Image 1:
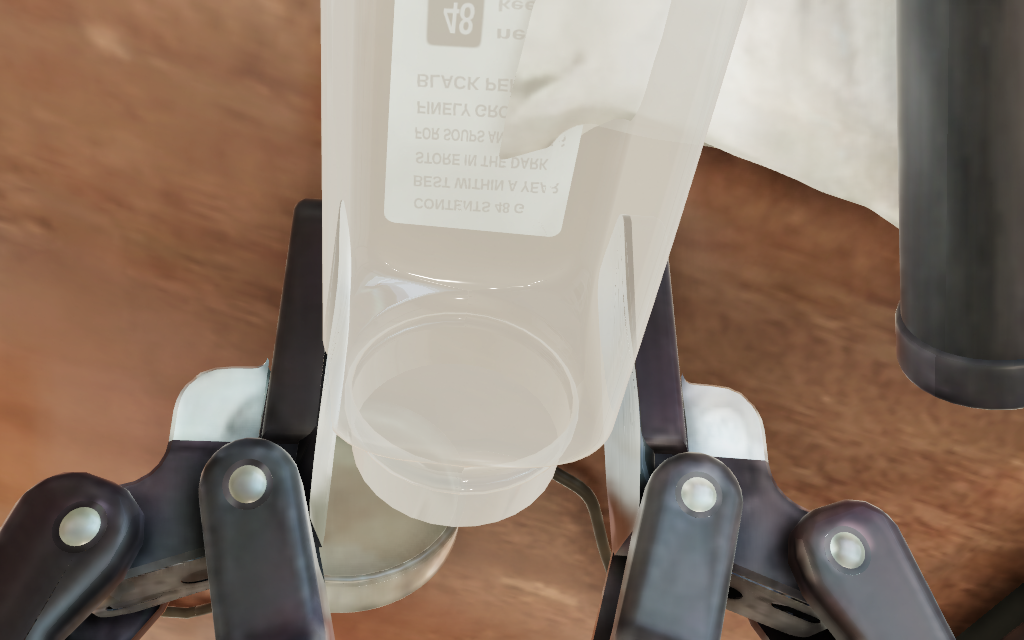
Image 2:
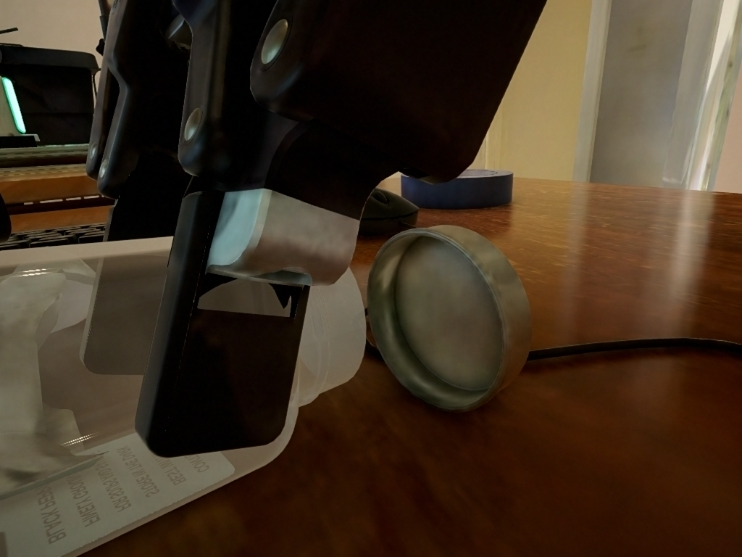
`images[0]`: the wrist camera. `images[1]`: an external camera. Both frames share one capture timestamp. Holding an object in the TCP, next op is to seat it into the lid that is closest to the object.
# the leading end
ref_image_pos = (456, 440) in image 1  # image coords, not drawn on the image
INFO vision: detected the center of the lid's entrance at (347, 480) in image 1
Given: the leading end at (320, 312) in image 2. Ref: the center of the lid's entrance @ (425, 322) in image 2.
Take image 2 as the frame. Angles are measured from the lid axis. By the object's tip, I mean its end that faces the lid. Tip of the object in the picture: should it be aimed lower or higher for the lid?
higher
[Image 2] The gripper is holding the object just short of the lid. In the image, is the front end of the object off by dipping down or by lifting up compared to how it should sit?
down
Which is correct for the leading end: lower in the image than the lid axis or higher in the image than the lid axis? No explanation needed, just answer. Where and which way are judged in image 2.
higher
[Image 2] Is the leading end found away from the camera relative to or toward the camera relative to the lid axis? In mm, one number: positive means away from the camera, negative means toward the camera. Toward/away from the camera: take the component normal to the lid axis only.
16
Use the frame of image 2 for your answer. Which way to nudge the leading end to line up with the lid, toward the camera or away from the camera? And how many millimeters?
toward, 16 mm
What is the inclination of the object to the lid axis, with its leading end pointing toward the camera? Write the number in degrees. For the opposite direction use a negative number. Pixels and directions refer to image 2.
-2.3
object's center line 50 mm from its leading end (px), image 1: (489, 211)
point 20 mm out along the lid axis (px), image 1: (351, 404)
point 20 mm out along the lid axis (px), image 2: (360, 349)
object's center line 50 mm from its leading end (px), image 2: (79, 372)
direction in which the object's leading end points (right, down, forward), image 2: [0.76, -0.16, 0.63]
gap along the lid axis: 17 mm
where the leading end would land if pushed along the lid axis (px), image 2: (374, 294)
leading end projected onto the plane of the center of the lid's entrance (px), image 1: (446, 504)
